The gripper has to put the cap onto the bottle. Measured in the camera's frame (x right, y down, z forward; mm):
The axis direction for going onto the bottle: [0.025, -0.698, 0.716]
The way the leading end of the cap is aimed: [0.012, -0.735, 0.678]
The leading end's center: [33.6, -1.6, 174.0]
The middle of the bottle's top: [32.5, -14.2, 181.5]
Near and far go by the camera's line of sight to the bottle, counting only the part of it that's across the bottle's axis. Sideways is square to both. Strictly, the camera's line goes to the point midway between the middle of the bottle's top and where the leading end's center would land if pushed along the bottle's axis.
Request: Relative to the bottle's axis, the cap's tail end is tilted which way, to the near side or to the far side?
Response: Far side
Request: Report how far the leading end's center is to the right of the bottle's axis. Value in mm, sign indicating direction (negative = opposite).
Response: 0.5
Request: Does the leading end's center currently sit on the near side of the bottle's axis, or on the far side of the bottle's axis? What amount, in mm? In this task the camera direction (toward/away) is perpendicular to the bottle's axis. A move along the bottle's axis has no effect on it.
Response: 4.0 mm to the far side
